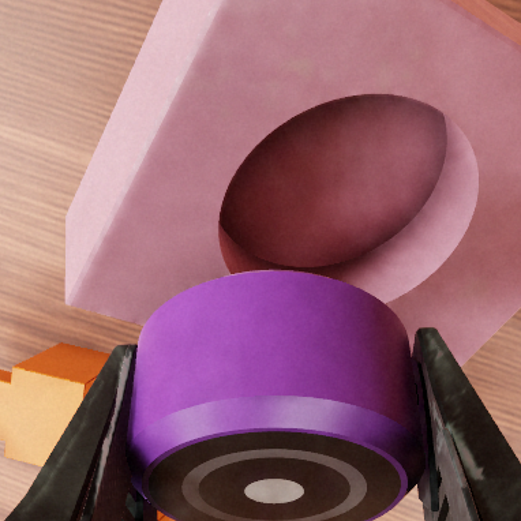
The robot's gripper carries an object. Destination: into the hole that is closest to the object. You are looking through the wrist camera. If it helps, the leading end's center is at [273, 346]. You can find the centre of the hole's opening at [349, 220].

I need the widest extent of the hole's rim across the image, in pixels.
273
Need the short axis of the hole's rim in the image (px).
207
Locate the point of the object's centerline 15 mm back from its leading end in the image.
[273, 422]
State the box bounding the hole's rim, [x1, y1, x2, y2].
[218, 95, 478, 317]
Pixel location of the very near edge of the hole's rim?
[318, 104]
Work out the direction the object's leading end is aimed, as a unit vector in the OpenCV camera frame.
[0.00, -0.82, 0.57]
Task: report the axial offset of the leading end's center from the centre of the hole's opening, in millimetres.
18
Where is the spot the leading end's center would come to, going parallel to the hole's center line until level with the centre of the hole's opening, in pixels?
[255, 281]
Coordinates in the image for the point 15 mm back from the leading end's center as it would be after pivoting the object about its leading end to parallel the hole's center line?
[290, 413]
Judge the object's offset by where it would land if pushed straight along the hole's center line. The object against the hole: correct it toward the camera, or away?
toward the camera
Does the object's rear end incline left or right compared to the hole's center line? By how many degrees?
12° left
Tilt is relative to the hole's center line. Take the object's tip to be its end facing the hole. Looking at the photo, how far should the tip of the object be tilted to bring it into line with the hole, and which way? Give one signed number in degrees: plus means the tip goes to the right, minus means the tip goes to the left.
-12°
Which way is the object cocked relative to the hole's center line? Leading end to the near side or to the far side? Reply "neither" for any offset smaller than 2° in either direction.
near side
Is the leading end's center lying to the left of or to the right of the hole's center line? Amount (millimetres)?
20 mm left
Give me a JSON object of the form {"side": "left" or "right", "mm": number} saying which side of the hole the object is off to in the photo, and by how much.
{"side": "left", "mm": 20}
